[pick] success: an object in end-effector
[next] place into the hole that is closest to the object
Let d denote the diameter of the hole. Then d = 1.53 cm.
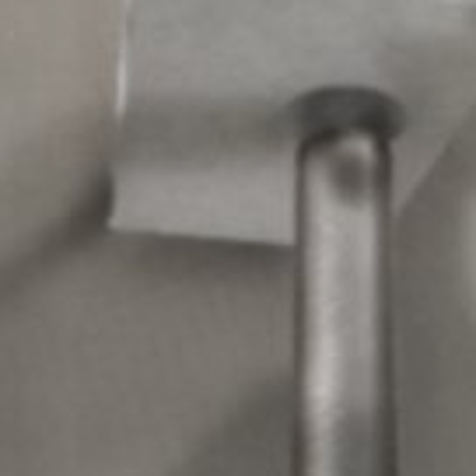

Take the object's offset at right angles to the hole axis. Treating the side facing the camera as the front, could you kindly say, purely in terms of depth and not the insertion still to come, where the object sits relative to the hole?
In front of it
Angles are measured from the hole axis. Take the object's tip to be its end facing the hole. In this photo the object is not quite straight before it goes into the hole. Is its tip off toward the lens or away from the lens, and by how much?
Away from the lens, 4°
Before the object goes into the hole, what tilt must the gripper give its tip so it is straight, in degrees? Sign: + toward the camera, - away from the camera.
+4°
